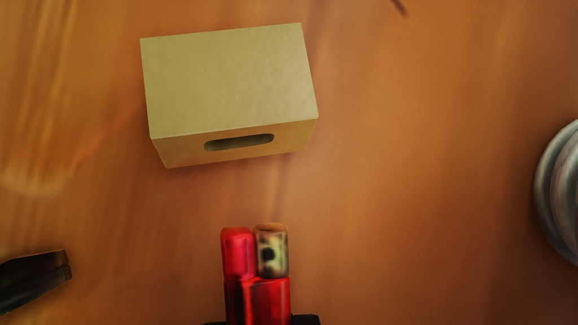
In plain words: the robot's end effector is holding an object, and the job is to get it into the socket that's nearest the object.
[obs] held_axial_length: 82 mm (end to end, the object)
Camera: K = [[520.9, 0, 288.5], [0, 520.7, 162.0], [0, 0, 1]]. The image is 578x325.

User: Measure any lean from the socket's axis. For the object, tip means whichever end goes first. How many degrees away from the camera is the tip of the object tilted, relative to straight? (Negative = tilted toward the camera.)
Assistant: -26°
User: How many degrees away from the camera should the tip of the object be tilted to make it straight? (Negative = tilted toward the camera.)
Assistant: 26°
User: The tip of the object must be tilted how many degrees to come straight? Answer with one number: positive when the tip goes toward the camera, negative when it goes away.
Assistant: -26°
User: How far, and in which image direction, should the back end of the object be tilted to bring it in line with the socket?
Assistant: 6° to the right
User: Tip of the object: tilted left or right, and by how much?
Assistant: Right by 6°
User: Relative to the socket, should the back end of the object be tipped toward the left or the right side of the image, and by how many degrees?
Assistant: Toward the right side, 6 degrees
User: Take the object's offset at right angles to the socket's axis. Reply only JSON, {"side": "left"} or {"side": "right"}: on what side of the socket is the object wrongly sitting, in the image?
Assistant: {"side": "right"}
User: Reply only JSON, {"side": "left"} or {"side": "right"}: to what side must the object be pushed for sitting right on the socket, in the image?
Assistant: {"side": "left"}
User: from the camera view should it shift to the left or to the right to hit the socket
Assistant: to the left
